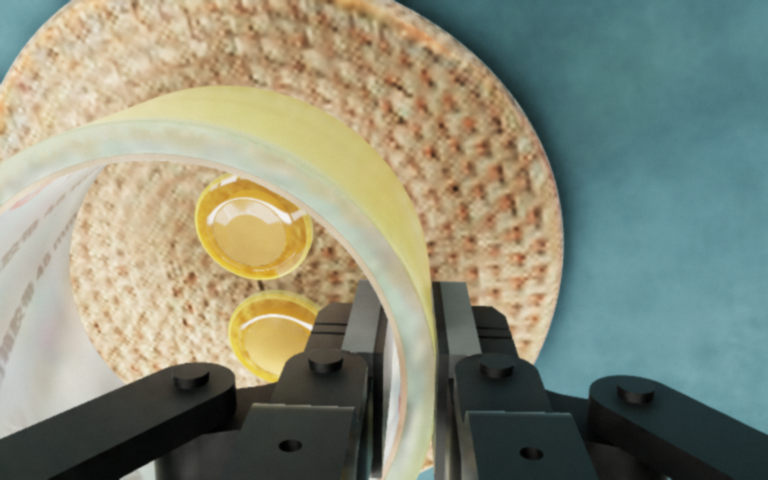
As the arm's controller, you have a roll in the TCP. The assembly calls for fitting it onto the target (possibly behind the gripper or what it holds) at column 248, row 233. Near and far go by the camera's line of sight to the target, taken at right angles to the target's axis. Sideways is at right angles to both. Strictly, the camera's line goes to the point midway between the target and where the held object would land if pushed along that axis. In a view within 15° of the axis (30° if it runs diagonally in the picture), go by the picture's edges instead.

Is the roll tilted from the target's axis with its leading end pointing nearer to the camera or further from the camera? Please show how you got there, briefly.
If it were straight, the roll would be seen about 37° from end-on
It's seen about 23° from end-on
Its tail end leans 37 - 23 = 14° nearer to the camera, so its leading end points further from the camera
Final answer: further

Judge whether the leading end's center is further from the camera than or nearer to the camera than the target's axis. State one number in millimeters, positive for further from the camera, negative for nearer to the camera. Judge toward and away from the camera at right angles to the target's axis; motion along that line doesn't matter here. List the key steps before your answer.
Leading end at [235, 281], target at [248, 233]
Gap along the axis ≈ 17.1 mm
Pushed straight on, it lands at [257, 246]
Its miss has a component of 6.4 px further from the camera
Scale that way ≈ 3.37 px/mm
Offset = 6.4 / 3.37 = 1.9 mm
Final answer: 1.9

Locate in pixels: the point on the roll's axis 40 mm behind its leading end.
[190, 355]

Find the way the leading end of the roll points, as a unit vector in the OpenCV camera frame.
[0.03, -0.29, 0.96]
